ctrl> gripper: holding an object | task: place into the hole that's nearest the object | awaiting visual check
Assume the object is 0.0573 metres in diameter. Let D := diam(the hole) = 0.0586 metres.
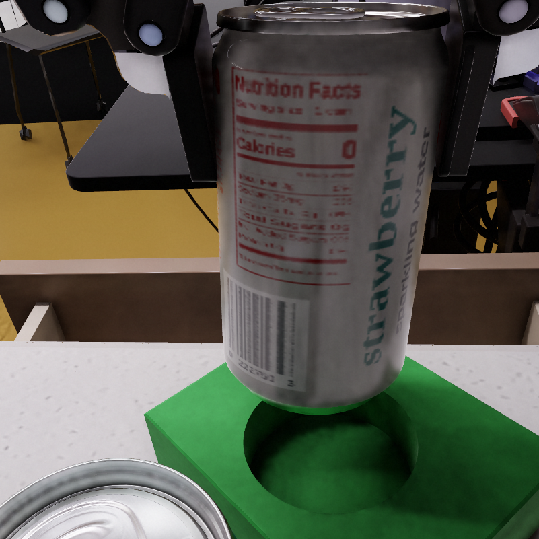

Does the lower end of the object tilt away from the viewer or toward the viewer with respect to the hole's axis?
Toward

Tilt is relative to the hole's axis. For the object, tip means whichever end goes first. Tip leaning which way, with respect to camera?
Toward the camera.

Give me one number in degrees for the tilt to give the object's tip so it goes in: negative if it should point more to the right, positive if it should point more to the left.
-4°

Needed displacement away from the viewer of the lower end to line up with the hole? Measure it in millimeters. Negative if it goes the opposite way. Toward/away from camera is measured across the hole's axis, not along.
-8.9

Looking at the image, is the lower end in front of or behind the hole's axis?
Behind
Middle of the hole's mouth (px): (328, 437)
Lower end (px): (311, 370)
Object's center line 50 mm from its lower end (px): (319, 227)
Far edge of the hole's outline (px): (327, 376)
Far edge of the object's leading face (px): (311, 332)
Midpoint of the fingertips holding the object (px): (325, 167)
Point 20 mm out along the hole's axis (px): (328, 397)
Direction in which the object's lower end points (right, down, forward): [0.02, 0.85, 0.53]
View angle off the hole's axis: 39°
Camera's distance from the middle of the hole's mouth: 21.2 cm
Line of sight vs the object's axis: 54°
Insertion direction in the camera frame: [0.10, 0.75, 0.65]
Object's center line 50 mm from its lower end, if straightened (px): (307, 240)
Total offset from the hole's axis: 10.4 mm
